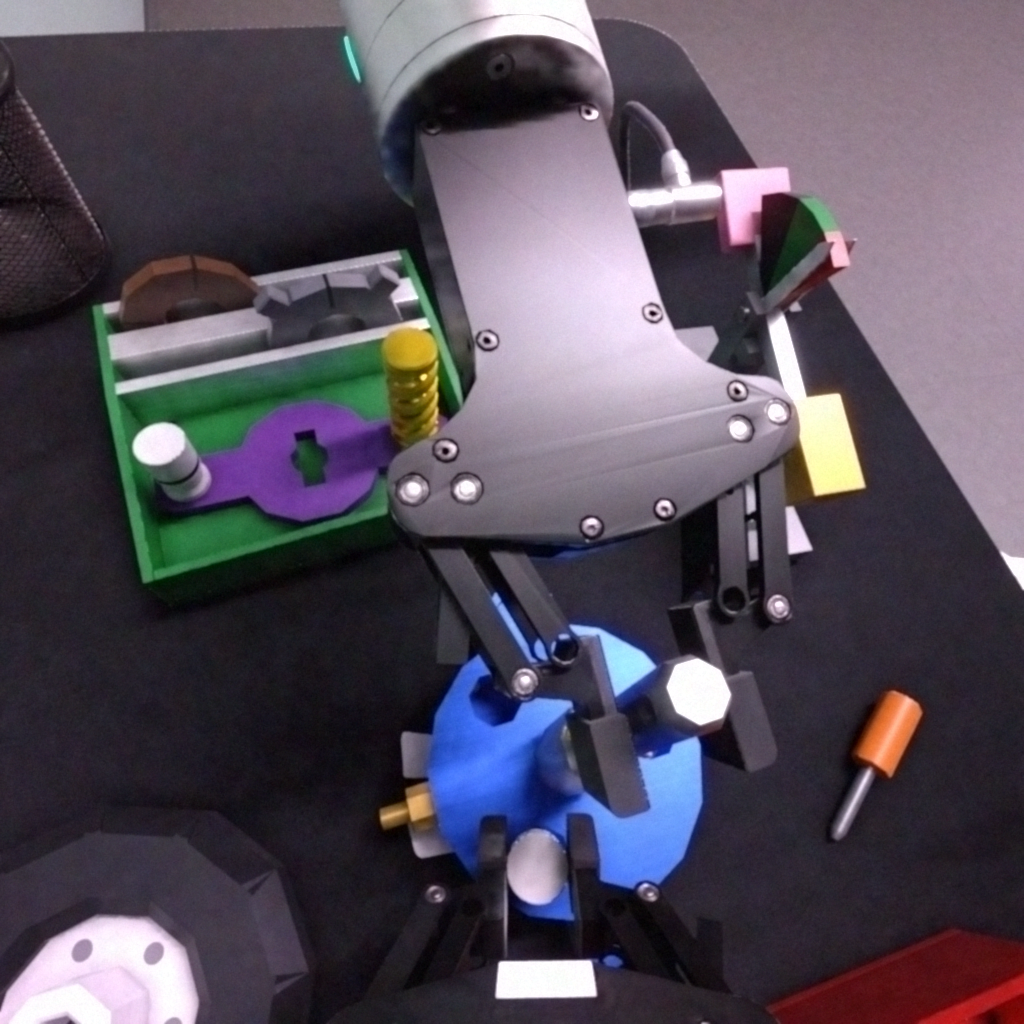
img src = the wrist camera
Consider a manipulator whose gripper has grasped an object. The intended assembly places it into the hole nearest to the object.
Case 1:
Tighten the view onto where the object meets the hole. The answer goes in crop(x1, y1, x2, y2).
crop(450, 790, 580, 920)
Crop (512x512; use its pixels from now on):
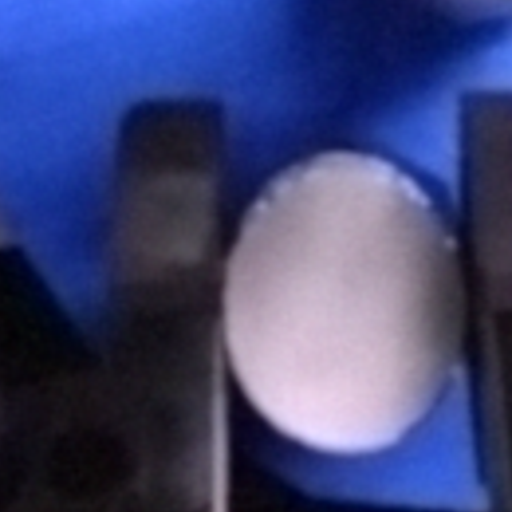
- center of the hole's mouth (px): (360,266)
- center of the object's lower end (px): (340,272)
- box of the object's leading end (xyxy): [234, 153, 447, 395]
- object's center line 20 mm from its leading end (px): (343,293)
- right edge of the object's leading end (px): (448,273)
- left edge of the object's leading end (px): (233,271)
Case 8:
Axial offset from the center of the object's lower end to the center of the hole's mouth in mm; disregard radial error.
Hard to tell when looking along the axis: about 0 to 25 mm. A side view would settle it.
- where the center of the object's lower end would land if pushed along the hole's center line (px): (336,270)
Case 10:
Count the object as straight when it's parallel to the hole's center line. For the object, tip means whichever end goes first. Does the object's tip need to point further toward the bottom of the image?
Yes
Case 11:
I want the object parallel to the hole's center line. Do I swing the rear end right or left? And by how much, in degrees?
7.5° right
